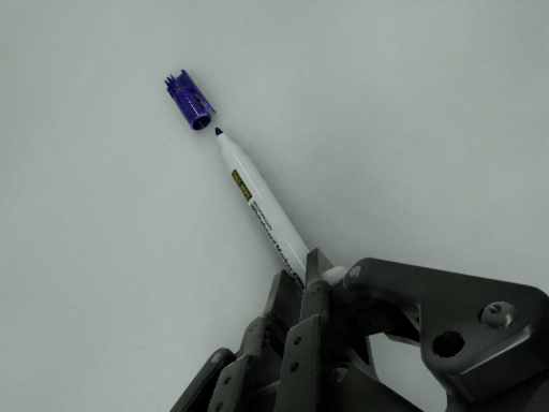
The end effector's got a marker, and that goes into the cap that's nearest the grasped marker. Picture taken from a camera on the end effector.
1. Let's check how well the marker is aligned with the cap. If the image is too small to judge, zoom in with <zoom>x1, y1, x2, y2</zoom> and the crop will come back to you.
<zoom>160, 70, 270, 180</zoom>
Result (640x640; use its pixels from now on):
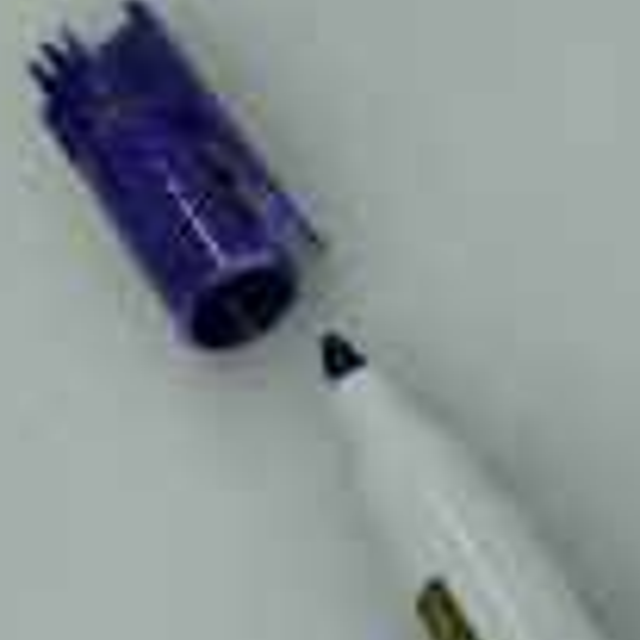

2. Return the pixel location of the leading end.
(326, 337)

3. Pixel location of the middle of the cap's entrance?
(241, 307)

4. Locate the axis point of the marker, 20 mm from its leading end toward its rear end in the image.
(414, 477)

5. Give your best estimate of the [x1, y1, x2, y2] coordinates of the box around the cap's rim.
[188, 266, 292, 347]

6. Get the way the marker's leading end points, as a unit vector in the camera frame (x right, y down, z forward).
[-0.52, -0.81, 0.26]

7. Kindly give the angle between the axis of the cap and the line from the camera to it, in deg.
58

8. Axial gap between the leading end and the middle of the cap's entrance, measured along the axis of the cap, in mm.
12.5 mm

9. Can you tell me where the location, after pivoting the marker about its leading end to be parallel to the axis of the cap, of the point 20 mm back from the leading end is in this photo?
(420, 479)

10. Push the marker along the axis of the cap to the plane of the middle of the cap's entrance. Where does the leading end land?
(269, 251)

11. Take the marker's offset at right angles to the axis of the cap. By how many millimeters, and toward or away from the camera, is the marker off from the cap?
6.4 mm toward the camera.

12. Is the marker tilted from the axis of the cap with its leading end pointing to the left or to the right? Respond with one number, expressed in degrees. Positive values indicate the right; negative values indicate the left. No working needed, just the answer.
1

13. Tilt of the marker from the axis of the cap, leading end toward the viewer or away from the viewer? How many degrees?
3 deg away

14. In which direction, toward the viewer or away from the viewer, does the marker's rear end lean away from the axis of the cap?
toward

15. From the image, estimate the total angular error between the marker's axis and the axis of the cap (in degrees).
4
